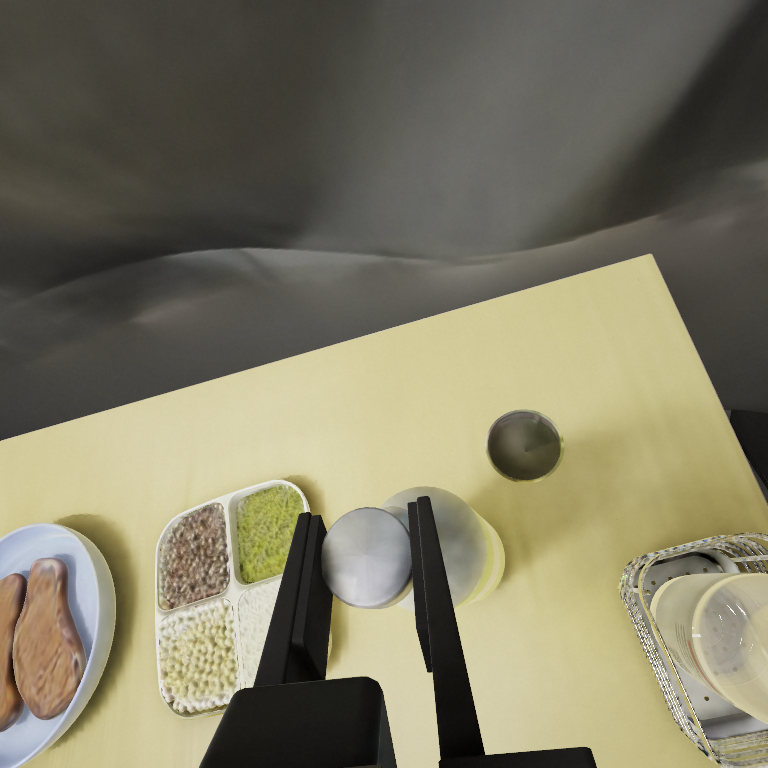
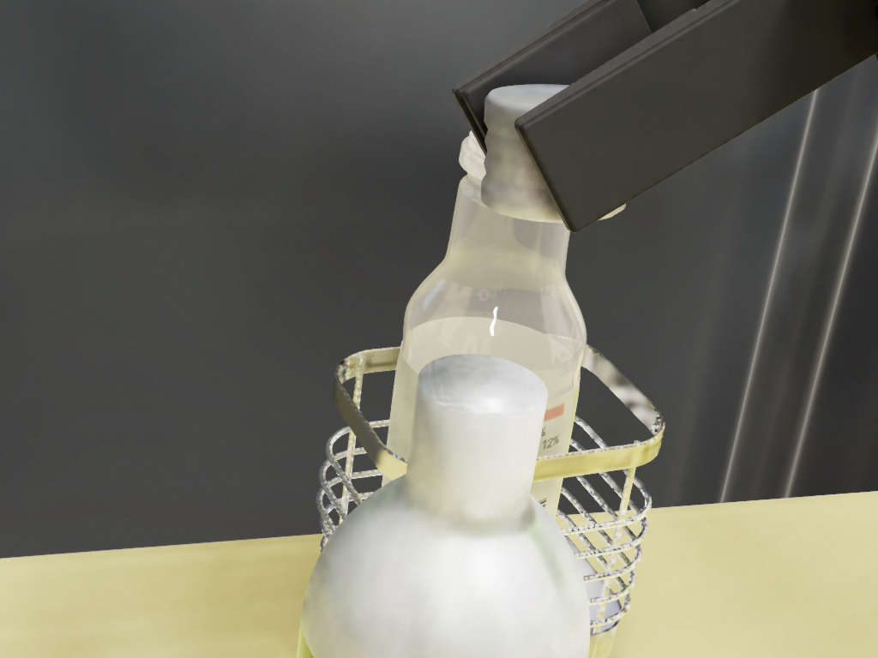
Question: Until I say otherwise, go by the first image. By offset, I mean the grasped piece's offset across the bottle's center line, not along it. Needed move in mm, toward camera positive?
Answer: -8 mm
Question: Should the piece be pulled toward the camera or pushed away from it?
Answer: pushed
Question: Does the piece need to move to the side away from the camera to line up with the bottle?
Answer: Yes
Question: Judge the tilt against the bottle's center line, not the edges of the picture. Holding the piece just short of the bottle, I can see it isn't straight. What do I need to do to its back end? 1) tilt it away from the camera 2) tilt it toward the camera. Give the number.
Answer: 1
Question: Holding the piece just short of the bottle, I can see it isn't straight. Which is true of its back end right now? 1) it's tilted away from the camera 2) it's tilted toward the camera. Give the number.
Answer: 2
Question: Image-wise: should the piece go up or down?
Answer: Up
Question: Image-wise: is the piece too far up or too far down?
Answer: Too far down
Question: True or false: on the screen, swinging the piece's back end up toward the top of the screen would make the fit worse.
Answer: True
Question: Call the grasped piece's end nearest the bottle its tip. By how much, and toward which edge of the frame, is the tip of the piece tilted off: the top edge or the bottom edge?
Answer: 5.0° toward the bottom edge
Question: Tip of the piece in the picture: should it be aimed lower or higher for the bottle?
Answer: higher
